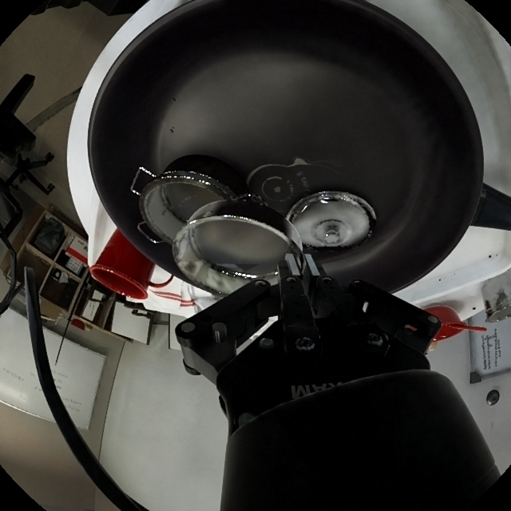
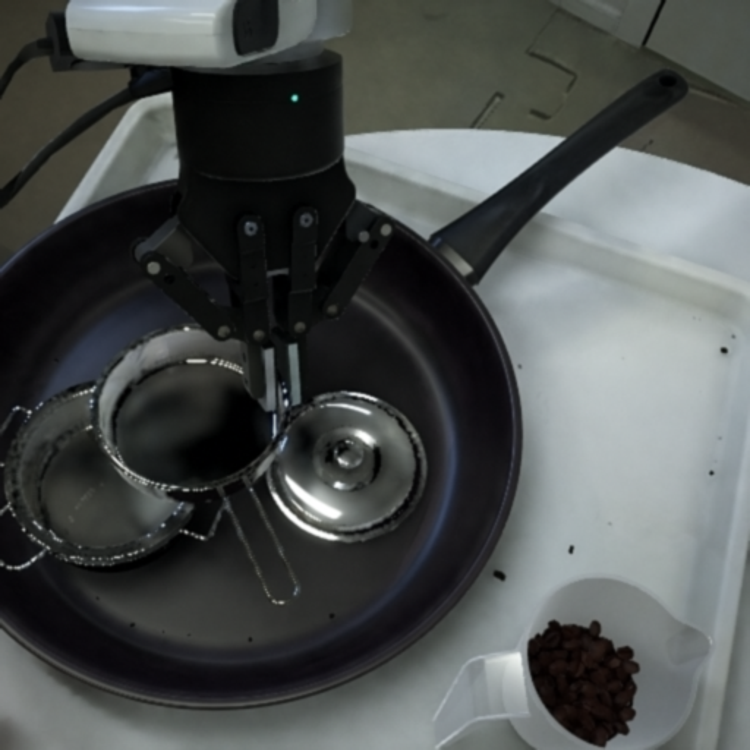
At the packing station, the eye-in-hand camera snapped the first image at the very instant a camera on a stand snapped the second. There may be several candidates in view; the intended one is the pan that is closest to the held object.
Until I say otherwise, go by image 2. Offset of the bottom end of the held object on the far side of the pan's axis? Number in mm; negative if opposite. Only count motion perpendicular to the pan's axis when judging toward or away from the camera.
-14.8

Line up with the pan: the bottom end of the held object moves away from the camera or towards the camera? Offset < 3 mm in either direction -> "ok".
Away

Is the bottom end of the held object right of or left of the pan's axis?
Left

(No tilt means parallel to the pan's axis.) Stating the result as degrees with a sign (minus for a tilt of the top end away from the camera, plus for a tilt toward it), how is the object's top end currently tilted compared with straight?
-6°

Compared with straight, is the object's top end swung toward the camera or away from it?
The top end is swung away from the camera.
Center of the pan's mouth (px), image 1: (273, 232)
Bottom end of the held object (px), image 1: (243, 243)
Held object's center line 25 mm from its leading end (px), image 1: (237, 269)
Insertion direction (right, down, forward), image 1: [0.16, -0.83, 0.54]
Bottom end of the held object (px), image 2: (195, 427)
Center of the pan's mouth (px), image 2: (232, 403)
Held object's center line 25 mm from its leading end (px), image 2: (191, 401)
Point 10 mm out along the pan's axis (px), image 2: (231, 394)
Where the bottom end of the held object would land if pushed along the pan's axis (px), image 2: (196, 432)
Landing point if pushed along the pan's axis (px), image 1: (244, 237)

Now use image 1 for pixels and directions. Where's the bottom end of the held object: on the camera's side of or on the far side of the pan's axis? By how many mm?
Far side, 12.9 mm

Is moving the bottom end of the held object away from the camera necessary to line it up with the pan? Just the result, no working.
No
